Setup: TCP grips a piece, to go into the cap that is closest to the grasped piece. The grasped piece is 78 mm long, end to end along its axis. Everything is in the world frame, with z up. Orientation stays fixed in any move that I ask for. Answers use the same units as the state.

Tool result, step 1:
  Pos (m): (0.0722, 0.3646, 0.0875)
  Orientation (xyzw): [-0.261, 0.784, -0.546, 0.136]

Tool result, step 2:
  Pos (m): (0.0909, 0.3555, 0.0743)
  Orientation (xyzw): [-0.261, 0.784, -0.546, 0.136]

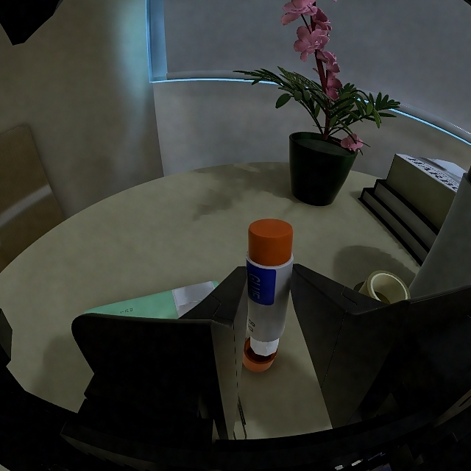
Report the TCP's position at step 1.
(0.0722, 0.3646, 0.0875)

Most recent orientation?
[-0.261, 0.784, -0.546, 0.136]

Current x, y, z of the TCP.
(0.0909, 0.3555, 0.0743)
